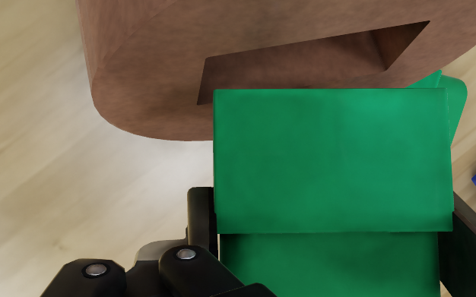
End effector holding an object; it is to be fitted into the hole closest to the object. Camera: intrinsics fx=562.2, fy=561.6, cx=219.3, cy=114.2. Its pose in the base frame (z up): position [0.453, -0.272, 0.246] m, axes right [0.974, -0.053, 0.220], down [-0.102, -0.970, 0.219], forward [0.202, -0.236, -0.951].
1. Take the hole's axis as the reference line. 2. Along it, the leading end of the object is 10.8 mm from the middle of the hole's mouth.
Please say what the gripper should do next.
Tilt the object's tail end 15 deg to the right and 9 deg nearer to the camera, pivoting on its leading end. Roll it 7 deg clockwise, as seen from its tail end. Then slide it straight in.
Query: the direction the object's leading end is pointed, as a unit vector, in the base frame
[0.12, 0.94, -0.33]
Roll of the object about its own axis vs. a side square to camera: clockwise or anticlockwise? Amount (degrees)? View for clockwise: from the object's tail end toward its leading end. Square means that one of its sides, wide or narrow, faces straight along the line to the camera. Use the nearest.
Clockwise, 11 deg
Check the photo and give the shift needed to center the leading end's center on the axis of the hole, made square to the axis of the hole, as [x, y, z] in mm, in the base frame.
[-0.7, -0.2, -0.2]
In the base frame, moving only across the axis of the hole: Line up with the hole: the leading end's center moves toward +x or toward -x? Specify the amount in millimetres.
-x, 1 mm
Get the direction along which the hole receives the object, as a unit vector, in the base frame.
[-0.07, 0.83, -0.56]
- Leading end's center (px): (319, 97)
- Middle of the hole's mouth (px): (307, 65)
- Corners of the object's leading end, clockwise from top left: (213, 89), (448, 87), (407, 103), (212, 104)
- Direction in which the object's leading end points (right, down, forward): [-0.01, -0.99, 0.12]
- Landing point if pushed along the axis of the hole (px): (309, 64)
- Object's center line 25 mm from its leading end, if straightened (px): (345, 178)
